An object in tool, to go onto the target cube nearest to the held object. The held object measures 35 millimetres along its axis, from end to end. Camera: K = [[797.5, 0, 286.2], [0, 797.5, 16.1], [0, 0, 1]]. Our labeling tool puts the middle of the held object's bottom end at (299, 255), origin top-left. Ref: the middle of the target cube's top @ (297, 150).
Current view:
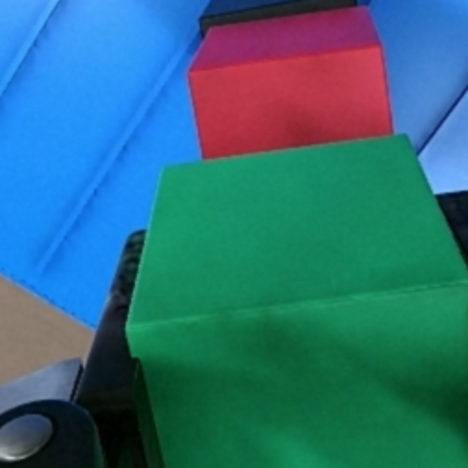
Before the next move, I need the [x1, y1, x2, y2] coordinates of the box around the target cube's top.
[184, 42, 406, 251]

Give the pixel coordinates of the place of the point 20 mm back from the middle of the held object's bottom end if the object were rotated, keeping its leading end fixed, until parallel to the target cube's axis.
(297, 336)

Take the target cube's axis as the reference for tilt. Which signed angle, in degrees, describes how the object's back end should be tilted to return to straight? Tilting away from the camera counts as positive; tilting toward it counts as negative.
-4.2°

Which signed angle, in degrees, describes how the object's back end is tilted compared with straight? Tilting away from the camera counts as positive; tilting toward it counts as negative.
+4.2°

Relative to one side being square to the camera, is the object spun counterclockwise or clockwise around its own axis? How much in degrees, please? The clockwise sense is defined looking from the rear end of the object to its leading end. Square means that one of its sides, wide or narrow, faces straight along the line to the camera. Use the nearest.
1.7° counterclockwise

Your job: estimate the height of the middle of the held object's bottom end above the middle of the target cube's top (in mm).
28.1

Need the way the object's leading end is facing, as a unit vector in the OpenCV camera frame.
[-0.05, -0.28, 0.96]

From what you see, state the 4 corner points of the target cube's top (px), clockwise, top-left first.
(184, 70), (383, 42), (406, 227), (217, 251)

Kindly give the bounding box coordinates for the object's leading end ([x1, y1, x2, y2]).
[160, 131, 425, 369]

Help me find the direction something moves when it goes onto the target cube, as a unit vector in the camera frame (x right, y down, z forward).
[0.03, -0.21, 0.98]

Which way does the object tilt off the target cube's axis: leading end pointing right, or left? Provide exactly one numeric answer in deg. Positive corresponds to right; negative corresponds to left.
-4.3

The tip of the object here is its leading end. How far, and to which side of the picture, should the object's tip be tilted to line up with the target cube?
4.3° to the right

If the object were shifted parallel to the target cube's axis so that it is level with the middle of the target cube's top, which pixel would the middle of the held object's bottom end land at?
(301, 177)

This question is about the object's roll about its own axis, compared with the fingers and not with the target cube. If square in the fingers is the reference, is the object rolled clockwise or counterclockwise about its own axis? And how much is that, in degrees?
1.3° clockwise

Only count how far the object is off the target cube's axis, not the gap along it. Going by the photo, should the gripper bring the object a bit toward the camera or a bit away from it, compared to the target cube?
A bit toward the camera, 5.2 mm.

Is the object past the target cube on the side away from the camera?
Yes

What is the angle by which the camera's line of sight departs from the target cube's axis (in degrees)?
21.8
